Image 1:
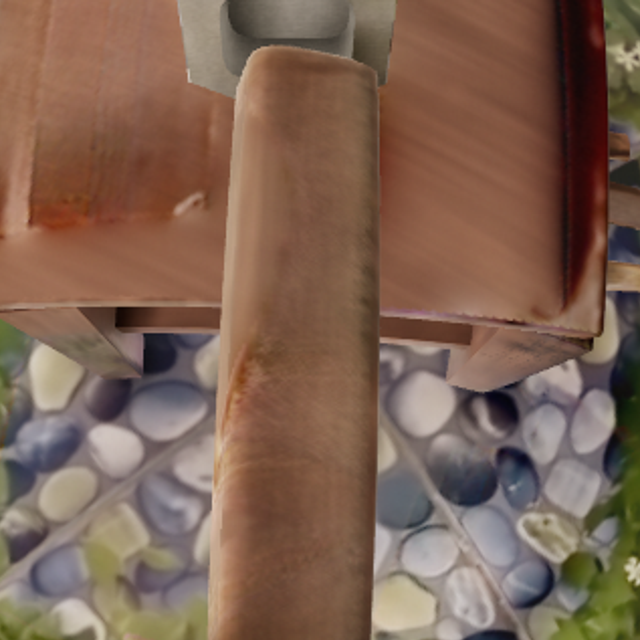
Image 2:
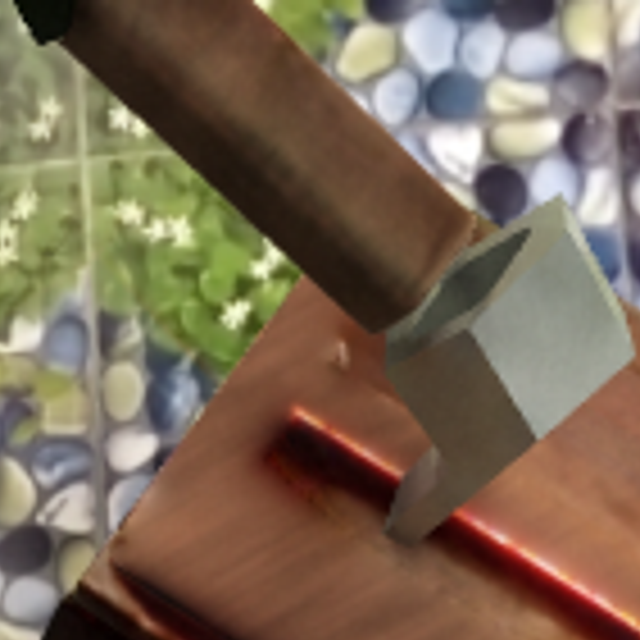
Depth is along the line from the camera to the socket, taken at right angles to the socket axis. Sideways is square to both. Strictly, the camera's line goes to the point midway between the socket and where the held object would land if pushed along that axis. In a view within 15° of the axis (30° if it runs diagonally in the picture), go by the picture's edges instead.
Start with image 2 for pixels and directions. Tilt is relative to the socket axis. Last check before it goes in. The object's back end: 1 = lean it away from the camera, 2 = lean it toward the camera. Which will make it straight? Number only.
2
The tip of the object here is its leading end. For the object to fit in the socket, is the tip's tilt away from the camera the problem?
No
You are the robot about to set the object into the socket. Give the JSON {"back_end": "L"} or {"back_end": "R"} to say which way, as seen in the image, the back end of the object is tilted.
{"back_end": "L"}
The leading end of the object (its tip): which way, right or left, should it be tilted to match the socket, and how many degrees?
Left, 10°
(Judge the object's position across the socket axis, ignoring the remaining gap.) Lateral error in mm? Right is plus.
-7.4 mm
